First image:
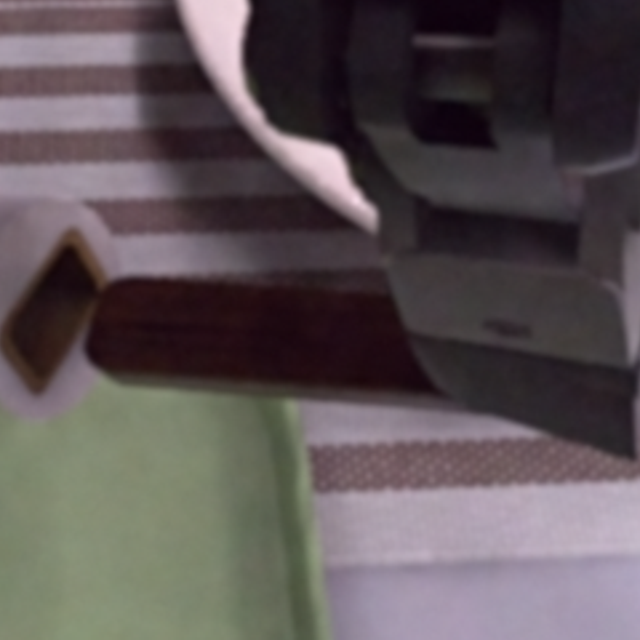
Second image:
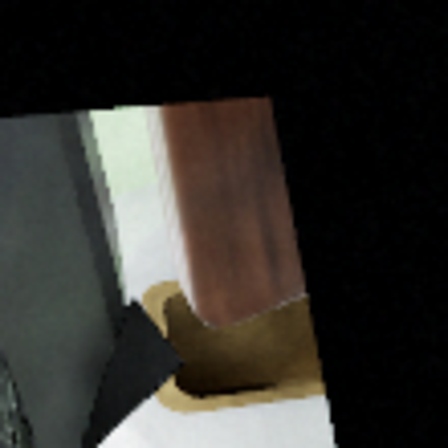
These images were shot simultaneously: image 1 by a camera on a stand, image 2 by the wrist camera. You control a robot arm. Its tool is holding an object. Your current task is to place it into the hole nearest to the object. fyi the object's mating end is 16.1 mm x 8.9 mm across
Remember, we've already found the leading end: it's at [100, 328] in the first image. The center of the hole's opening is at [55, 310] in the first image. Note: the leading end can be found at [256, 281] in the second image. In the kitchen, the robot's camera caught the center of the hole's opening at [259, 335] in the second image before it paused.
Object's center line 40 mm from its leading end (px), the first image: [345, 348]
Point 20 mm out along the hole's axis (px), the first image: [159, 328]
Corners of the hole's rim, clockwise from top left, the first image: [69, 235], [102, 289], [41, 385], [3, 333]
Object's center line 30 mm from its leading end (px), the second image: [233, 142]
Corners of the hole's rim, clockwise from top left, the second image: [160, 294], [339, 270], [361, 377], [177, 402]
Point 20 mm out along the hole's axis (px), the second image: [265, 251]
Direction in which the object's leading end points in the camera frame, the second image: [0.13, 0.50, 0.86]
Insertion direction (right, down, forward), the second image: [0.02, 0.51, 0.86]
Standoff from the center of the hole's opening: 7.5 mm
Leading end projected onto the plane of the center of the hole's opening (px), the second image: [254, 312]
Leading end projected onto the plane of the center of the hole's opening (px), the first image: [63, 321]

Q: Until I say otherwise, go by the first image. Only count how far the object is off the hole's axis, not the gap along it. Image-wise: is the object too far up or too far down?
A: Too far down

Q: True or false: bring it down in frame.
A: False

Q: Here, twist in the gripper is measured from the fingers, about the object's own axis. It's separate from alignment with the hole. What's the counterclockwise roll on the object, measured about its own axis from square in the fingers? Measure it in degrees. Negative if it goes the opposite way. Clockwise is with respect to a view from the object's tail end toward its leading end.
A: 19

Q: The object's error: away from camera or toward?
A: Away from the camera.

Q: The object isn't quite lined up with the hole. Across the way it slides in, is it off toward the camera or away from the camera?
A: away

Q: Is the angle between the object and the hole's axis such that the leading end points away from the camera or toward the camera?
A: Toward

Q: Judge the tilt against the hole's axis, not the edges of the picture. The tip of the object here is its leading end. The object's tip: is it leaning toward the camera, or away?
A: toward

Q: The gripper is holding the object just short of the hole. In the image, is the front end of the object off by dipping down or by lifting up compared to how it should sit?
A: down

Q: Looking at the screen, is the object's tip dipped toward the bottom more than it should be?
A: Yes

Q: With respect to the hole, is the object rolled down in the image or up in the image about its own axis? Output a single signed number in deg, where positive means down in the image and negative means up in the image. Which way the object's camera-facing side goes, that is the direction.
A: 14

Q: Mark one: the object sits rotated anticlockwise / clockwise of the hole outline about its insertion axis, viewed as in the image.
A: anticlockwise

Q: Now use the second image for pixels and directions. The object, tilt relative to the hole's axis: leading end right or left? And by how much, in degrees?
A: Right, 6°

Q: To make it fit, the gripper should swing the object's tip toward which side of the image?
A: Left
